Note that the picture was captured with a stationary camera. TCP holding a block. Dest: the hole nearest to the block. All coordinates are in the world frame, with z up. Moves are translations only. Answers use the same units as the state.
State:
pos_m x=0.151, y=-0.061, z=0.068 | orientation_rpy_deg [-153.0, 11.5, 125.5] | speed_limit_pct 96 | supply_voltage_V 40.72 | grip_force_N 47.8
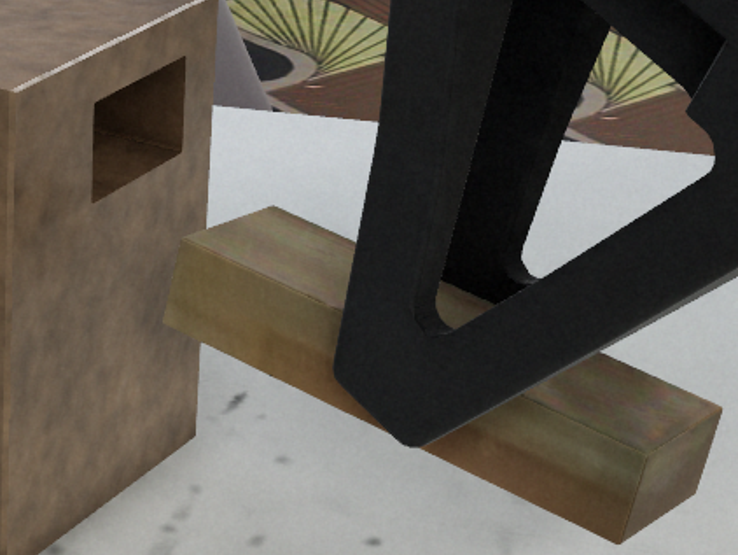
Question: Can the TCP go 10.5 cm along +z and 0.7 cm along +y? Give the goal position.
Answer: x=0.151, y=-0.054, z=0.173
